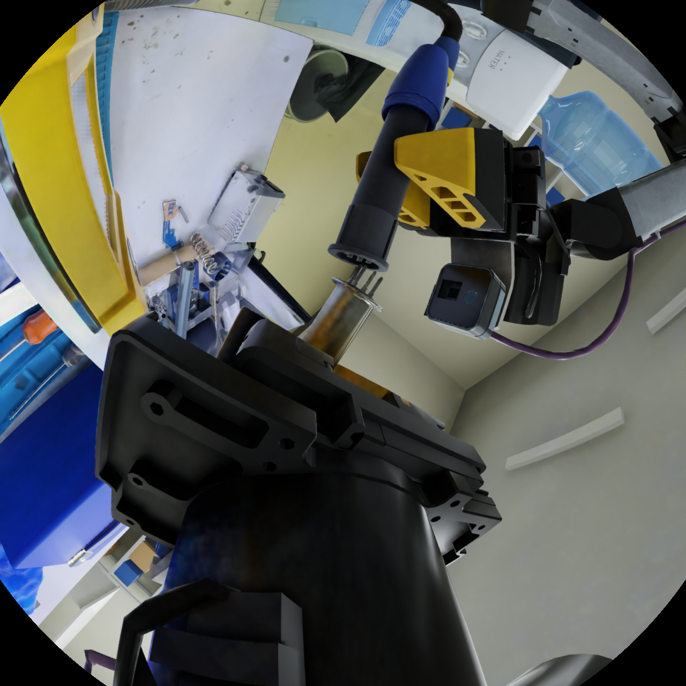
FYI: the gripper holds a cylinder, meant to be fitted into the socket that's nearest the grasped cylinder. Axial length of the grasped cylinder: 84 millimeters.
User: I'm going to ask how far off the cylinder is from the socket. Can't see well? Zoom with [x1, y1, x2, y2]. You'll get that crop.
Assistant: [280, 200, 460, 380]
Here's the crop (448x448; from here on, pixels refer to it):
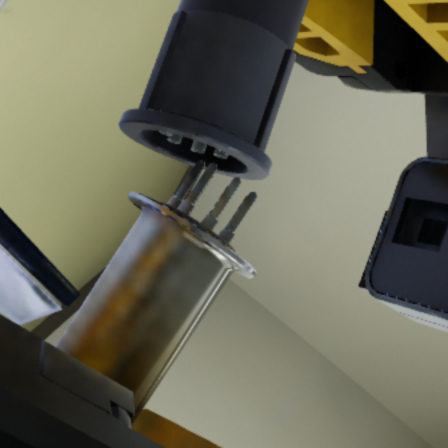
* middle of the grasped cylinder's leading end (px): (229, 178)
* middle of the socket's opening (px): (193, 151)
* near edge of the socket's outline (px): (195, 140)
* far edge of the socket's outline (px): (191, 161)
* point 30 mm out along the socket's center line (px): (140, 301)
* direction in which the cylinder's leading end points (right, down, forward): [0.55, -0.83, -0.08]
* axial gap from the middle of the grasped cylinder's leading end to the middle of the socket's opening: 2 mm
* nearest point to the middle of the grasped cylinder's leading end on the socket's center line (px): (189, 161)
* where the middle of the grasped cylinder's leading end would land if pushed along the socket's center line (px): (232, 168)

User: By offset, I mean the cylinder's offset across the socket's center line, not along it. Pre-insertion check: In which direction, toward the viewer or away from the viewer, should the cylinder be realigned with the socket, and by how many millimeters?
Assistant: Toward the viewer, 3 mm

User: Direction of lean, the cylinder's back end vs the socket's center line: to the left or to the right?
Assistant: left

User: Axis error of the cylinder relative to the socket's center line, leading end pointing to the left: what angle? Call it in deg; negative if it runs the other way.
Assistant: -13.9
